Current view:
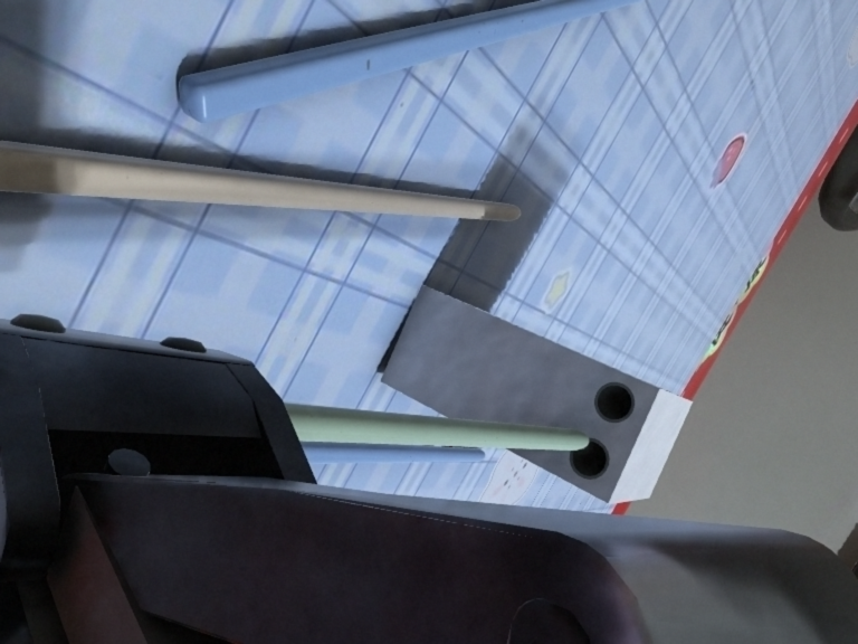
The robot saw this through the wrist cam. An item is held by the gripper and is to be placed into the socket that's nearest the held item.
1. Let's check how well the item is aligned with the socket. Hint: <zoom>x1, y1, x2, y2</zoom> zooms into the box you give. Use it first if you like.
<zoom>520, 380, 640, 500</zoom>
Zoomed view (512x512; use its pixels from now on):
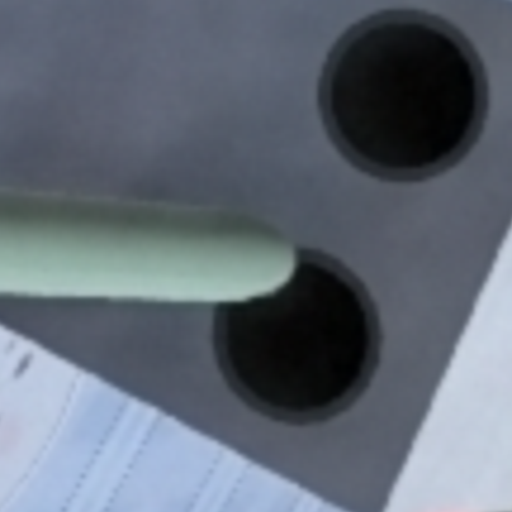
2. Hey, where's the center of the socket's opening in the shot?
(295, 335)
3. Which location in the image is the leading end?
(286, 258)
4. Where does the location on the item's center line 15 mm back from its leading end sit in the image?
(131, 248)
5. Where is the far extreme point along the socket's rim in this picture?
(225, 330)
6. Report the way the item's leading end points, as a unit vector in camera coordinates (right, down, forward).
[0.72, 0.14, 0.68]
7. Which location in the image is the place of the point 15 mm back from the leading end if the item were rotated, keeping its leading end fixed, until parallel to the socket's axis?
(205, 250)
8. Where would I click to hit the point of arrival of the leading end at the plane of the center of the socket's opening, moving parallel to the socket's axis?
(296, 259)
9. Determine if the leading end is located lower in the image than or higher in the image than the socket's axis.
Higher
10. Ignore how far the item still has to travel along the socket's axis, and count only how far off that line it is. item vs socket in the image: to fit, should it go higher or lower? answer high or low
low
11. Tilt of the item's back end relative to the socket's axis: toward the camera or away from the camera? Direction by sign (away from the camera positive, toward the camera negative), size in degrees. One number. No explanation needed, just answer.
18
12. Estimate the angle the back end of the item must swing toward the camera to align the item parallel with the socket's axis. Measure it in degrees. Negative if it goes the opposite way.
18
